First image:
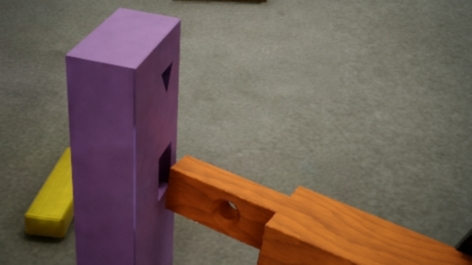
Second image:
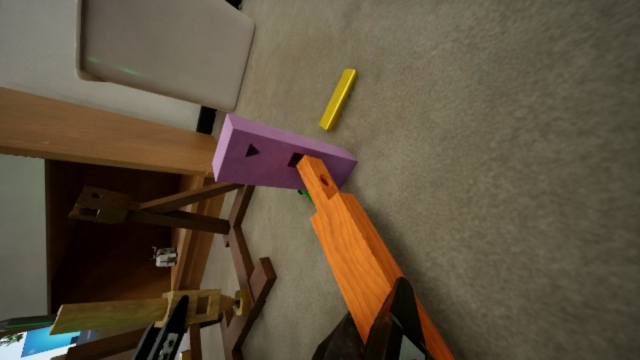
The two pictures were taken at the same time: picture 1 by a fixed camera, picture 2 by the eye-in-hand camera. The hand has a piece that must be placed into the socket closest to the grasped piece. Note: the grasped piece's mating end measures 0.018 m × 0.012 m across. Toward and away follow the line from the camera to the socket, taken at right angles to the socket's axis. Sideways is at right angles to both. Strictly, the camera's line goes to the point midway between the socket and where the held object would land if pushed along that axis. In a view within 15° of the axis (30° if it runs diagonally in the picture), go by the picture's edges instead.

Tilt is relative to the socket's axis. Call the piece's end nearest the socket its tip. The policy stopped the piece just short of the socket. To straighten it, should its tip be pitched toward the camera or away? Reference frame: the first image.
Its tip should be pitched toward the camera.
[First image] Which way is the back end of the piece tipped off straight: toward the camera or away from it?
The back end is tipped toward the camera.
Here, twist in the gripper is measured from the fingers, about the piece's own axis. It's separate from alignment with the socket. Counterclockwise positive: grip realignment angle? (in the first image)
+8°
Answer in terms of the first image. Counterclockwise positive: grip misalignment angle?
-8°
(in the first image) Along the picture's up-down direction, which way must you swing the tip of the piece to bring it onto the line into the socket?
Downward
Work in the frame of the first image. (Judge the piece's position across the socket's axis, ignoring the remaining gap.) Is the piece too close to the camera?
No.
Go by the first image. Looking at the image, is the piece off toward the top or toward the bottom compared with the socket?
It's off toward the bottom of the image.
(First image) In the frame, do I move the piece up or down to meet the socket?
up
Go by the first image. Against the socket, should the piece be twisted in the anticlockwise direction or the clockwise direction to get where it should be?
anticlockwise
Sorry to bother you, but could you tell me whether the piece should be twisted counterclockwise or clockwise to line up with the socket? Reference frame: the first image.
Counterclockwise
